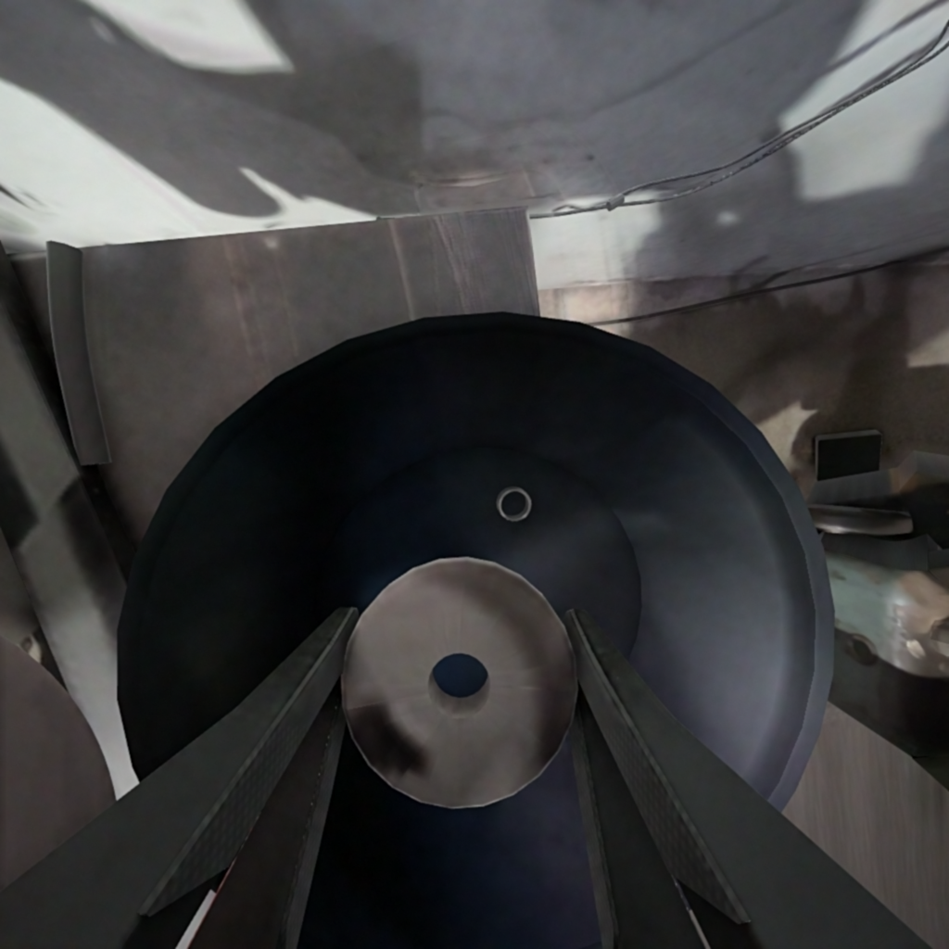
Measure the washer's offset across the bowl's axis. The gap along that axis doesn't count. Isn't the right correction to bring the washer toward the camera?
No
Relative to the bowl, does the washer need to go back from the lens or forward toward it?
Back from the lens, 10.7 mm.
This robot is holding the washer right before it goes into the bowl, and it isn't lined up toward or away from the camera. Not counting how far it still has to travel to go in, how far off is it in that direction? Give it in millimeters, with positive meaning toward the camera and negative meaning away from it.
+10.7 mm
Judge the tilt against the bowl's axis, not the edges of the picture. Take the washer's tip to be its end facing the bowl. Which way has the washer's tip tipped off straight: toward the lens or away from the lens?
Away from the lens, by 11.6°.
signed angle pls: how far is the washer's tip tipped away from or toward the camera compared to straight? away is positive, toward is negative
+11.6°
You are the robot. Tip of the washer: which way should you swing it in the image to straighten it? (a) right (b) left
b
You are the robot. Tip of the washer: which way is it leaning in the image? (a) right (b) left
a
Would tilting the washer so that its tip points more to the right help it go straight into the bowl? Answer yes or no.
no
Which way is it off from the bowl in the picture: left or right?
Left
